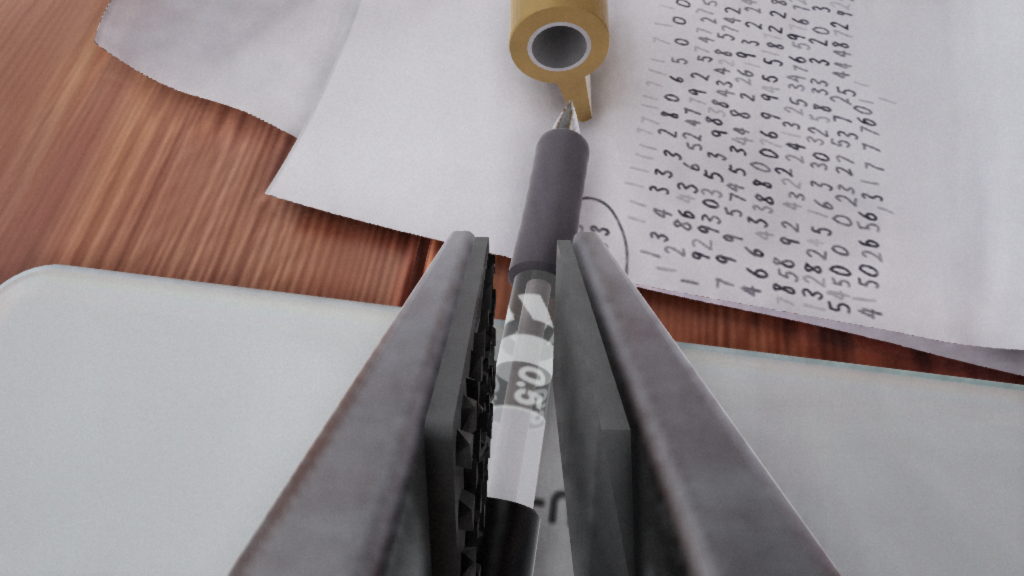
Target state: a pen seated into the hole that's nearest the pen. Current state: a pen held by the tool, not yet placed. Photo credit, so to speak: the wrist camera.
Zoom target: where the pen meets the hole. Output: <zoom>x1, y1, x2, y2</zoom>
<zoom>370, 0, 710, 340</zoom>
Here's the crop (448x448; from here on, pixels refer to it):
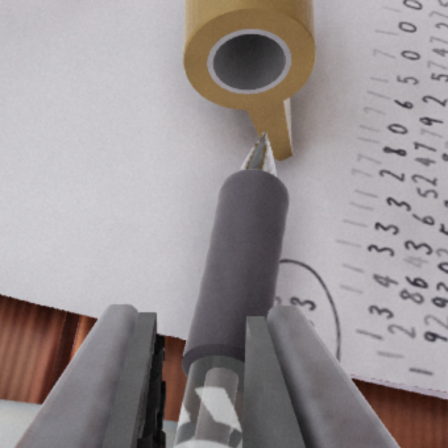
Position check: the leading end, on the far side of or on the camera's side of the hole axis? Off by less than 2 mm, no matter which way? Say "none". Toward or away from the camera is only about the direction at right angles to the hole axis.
Far side
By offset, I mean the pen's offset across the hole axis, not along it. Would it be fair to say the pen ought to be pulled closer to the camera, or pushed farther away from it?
pulled
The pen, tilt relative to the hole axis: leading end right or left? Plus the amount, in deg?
Right, 7 degrees
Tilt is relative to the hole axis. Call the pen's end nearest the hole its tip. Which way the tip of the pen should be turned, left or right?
It should be turned to the left.
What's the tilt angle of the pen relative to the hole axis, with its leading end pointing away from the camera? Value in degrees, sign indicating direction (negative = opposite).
12
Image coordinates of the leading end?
(265, 132)
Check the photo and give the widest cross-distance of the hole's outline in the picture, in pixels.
73 px
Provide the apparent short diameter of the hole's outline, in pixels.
56 px
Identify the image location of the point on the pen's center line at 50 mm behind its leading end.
(225, 356)
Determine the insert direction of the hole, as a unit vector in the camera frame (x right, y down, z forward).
[0.02, -0.93, 0.38]
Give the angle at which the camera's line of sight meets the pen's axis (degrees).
38 degrees
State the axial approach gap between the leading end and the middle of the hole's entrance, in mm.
9.6 mm
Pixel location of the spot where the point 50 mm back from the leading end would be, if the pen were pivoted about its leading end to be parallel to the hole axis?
(271, 392)
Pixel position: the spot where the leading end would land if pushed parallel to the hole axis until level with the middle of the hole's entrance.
(264, 91)
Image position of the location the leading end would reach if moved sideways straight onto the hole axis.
(249, 106)
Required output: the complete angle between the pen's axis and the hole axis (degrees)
14 degrees
